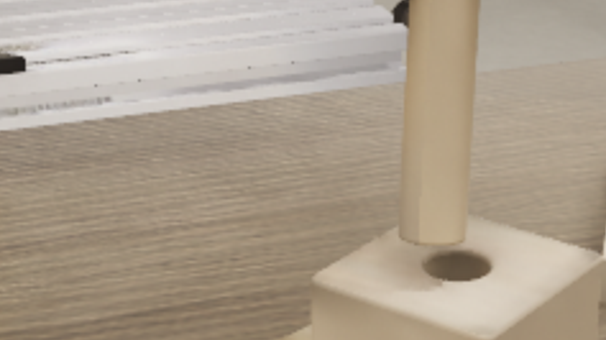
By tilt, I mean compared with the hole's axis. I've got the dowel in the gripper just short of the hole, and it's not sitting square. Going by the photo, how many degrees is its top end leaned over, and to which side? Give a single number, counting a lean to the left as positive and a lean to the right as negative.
-2°

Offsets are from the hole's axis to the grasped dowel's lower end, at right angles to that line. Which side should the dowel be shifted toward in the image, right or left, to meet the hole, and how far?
Right, 3.5 mm

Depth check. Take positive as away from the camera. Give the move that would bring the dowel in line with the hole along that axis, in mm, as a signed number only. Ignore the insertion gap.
+3.6

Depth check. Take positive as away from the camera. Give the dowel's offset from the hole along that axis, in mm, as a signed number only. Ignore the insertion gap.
-3.6

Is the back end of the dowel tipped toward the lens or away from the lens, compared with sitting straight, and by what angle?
Away from the lens, 13°
